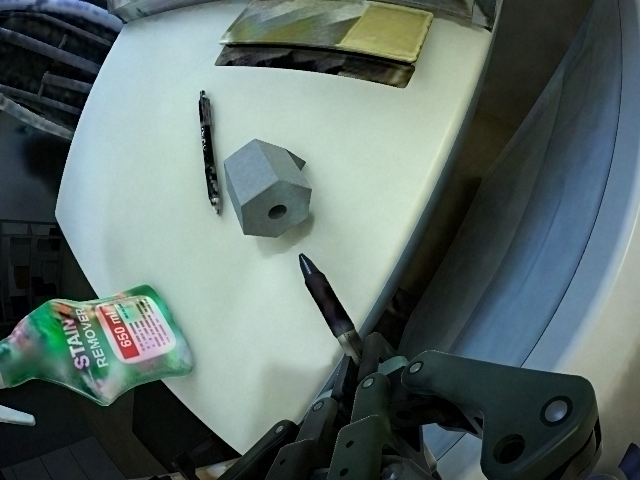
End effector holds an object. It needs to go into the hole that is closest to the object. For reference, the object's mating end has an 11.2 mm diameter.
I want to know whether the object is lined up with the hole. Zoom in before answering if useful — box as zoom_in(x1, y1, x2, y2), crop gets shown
zoom_in(210, 180, 360, 330)
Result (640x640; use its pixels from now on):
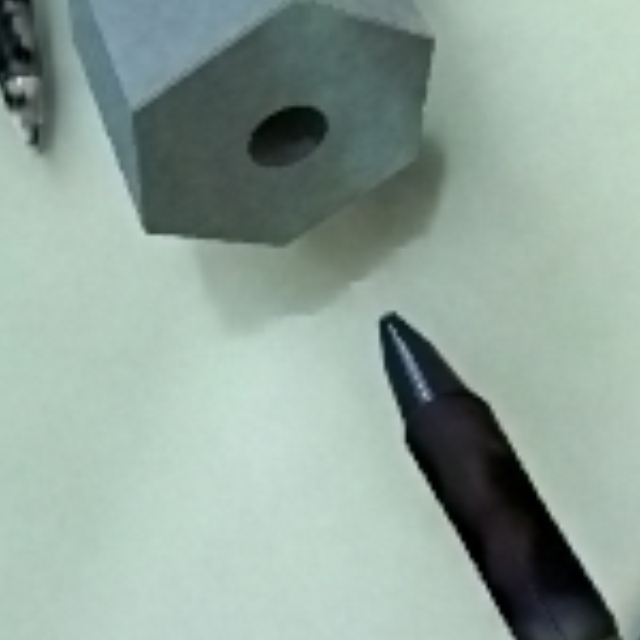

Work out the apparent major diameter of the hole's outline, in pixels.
85

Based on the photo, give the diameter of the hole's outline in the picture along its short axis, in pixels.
54

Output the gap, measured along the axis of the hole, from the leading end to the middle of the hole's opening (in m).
0.0318

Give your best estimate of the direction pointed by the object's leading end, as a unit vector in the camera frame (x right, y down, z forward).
[-0.46, -0.76, 0.45]

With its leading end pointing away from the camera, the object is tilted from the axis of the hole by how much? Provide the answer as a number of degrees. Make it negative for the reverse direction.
-4

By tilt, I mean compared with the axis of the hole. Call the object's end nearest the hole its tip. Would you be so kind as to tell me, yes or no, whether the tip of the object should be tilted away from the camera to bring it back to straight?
Yes

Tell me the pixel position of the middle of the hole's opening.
(287, 137)

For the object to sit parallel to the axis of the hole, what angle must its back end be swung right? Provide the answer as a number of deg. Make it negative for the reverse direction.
-1

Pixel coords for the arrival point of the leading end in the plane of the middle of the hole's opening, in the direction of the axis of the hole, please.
(295, 144)

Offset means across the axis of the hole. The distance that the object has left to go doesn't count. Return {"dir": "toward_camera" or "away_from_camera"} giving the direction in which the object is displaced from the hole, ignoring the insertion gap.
{"dir": "away_from_camera"}

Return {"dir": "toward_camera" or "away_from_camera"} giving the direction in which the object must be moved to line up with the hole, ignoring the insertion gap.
{"dir": "toward_camera"}

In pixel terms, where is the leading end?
(387, 318)

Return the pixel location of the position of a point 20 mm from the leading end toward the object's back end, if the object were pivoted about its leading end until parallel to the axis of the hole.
(456, 448)

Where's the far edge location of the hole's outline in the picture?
(300, 161)
